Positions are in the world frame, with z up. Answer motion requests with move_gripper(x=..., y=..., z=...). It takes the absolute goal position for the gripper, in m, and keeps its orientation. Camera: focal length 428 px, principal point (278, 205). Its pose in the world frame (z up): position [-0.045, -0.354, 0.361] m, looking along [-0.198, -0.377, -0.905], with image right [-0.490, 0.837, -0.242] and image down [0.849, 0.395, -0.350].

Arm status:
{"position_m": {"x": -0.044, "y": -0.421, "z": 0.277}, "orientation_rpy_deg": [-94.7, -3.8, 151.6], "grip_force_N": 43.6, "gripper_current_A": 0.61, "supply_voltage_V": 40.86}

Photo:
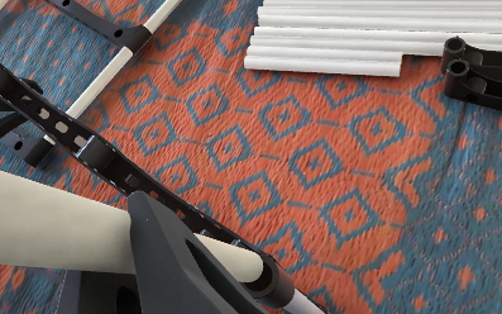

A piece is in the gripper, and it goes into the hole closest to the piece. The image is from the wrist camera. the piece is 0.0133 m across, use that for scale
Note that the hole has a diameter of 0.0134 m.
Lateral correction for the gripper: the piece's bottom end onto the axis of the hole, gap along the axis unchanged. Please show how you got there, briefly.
Now at {"x": -0.044, "y": -0.421, "z": 0.277}
Move by {"x": 0.001, "y": 0.004, "z": 0.000}
x: -0.044 + 0.001 = -0.043
y: -0.421 + 0.004 = -0.417
z: 0.277 + 0.000 = 0.277
So: move_gripper(x=-0.043, y=-0.417, z=0.277)
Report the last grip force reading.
43.6 N
